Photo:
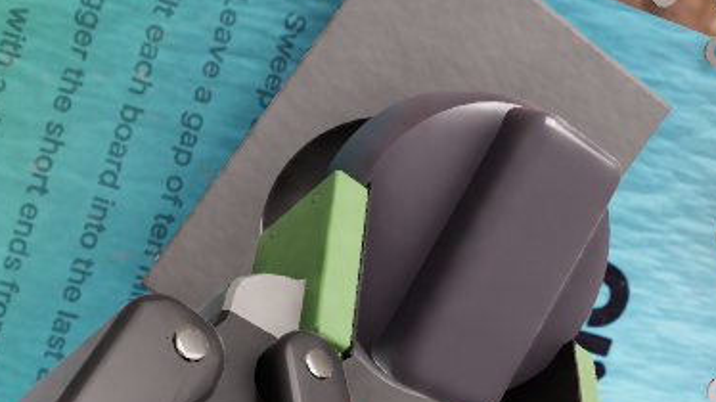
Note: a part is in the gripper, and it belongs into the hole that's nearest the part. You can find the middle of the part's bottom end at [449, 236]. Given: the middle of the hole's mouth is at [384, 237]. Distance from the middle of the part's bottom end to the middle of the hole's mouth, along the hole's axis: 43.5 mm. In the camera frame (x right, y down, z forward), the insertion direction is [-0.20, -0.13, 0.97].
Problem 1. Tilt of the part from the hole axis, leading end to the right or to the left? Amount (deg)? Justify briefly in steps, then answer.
Leading end at [449, 236]
30 mm back along its center line: [520, 271]
If it were straight, that would be at [479, 268]
The difference has a component of 42.2 px to the right
At about 5.44 px/mm, that's 42.2 / 5.44 = 7.8 mm
Its rear end leans asin(7.8 / 30) = 15° that way, so its leading end points to the left
So: Left, 15°
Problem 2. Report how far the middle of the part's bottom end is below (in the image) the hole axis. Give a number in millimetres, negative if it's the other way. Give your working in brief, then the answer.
Leading end at [449, 236], hole at [384, 237]
Gap along the axis ≈ 43.5 mm
Pushed straight in, it lands at [418, 204]
Its miss has a component of 32.2 px toward the top of the picture
Scale that way ≈ 3.79 px/mm
Offset = 32.2 / 3.79 = 8.5 mm
So: -8.5
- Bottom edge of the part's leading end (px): [447, 375]
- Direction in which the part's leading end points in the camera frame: [-0.45, -0.15, 0.88]
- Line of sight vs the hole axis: 13°
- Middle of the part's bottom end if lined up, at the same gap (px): [406, 277]
